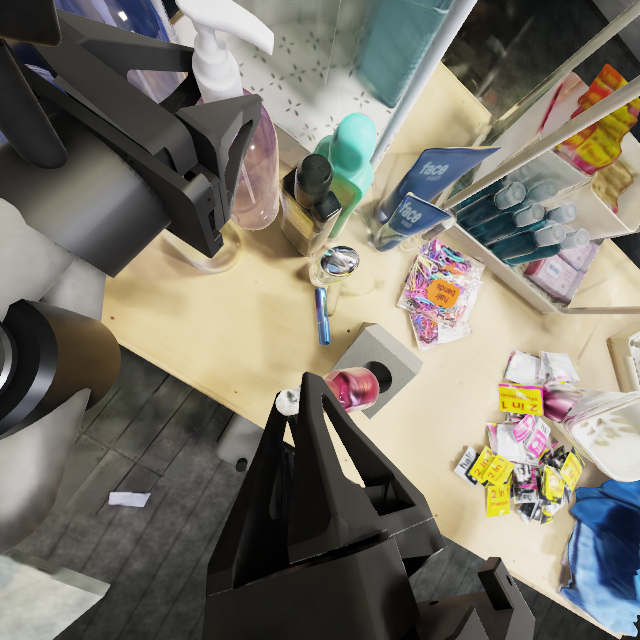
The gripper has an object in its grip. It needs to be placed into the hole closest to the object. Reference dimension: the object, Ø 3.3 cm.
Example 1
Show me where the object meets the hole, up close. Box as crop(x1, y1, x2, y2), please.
crop(220, 280, 470, 530)
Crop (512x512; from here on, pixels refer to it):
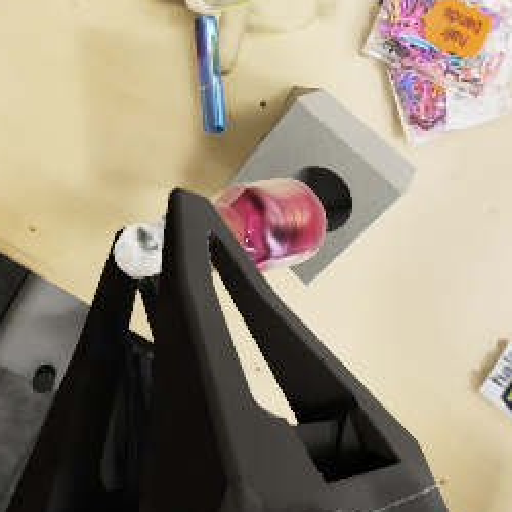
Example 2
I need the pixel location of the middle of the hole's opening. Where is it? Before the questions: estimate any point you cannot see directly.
[318, 199]
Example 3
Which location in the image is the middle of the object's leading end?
[292, 218]
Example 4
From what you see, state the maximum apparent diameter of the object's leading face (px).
78
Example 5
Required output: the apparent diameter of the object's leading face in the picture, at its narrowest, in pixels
65
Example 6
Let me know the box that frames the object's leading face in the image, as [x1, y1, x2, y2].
[261, 181, 327, 257]
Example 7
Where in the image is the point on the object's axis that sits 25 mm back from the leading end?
[260, 225]
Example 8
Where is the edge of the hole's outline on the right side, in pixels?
[352, 205]
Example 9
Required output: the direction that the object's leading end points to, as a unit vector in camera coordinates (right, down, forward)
[0.63, 0.13, 0.76]
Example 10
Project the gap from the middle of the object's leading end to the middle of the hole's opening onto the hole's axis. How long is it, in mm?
Hard to tell from this far: roughly 50 to 77 mm. A closer look would settle it.
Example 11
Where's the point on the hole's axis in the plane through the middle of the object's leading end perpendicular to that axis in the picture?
[280, 236]
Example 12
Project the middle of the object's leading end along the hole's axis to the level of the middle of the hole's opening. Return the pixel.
[328, 184]
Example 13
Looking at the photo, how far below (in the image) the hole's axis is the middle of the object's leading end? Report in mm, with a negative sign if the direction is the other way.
-9.0
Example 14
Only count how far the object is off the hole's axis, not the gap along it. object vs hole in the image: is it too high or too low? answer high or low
high
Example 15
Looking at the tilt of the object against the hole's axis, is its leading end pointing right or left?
right
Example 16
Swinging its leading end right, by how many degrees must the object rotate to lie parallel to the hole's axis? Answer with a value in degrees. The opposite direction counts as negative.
-9
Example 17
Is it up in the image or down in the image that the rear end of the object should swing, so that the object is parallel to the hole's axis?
down
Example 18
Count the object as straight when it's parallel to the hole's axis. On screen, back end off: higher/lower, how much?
Higher, 11°
